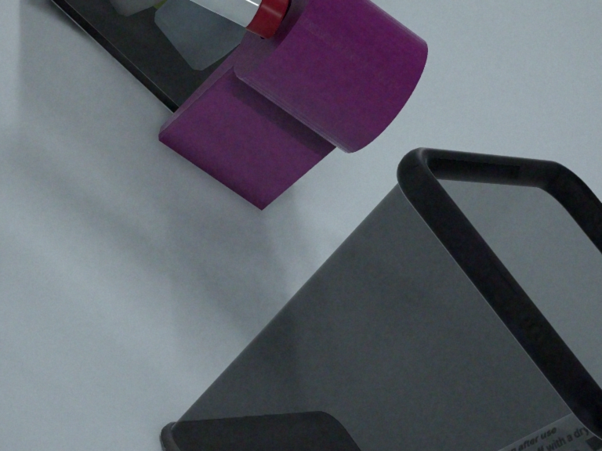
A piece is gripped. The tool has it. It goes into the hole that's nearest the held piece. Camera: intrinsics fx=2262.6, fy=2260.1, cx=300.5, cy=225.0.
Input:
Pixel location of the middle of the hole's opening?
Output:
[275, 18]
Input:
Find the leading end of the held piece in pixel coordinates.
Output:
[278, 18]
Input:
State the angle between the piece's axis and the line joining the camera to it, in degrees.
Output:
79 degrees
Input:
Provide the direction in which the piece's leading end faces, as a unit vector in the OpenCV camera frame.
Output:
[0.88, 0.41, 0.24]
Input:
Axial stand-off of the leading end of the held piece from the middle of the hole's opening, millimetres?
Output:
2 mm
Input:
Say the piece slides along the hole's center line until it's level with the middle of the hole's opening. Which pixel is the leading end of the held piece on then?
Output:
[283, 22]
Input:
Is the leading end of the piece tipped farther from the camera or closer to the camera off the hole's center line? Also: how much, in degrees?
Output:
Closer, 5 degrees
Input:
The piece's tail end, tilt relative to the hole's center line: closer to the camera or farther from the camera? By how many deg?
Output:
Farther, 5 degrees
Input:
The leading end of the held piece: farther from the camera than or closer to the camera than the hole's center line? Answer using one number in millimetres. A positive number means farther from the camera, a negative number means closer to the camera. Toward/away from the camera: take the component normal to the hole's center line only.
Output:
-9
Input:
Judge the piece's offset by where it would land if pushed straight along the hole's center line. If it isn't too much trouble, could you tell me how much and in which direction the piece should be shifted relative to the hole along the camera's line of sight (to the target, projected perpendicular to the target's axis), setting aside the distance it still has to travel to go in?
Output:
9 mm away from the camera
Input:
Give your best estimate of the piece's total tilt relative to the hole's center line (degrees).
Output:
11 degrees
